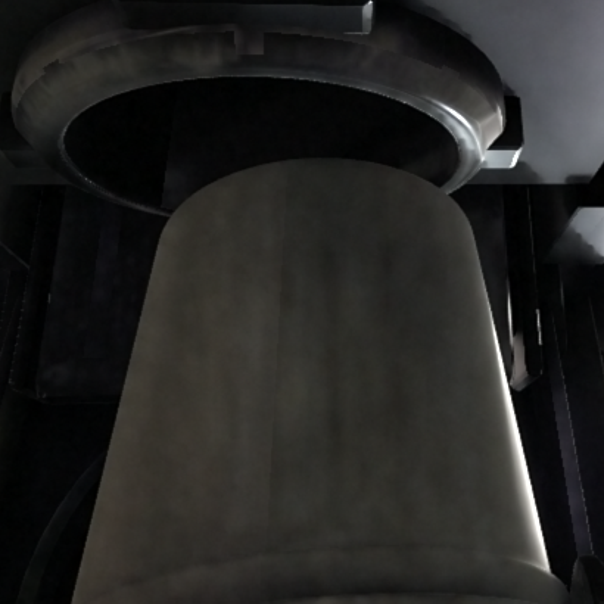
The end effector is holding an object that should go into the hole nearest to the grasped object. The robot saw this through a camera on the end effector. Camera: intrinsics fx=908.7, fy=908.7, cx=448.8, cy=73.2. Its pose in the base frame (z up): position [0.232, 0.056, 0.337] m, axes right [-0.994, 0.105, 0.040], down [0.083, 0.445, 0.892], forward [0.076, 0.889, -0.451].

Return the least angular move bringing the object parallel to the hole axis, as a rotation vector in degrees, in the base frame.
[-16, 5, 0]
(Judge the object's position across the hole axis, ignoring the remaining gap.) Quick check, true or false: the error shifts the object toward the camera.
False
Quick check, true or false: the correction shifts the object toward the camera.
True
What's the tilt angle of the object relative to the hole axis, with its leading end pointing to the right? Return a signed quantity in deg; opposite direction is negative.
-1
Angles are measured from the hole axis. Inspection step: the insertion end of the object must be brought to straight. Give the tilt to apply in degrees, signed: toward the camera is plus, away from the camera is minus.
17°
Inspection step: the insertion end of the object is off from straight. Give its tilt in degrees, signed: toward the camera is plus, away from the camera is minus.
-17°
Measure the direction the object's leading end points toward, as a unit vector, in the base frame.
[0.09, 0.28, -0.96]
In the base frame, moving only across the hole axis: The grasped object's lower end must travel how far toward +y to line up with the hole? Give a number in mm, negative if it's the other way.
-5
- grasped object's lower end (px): [319, 250]
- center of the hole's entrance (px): [268, 163]
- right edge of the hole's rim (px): [456, 167]
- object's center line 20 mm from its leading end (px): [319, 412]
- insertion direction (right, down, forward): [-0.04, -0.89, 0.45]
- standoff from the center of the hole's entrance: 10 mm
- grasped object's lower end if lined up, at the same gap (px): [263, 242]
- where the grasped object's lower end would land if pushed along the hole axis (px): [321, 174]
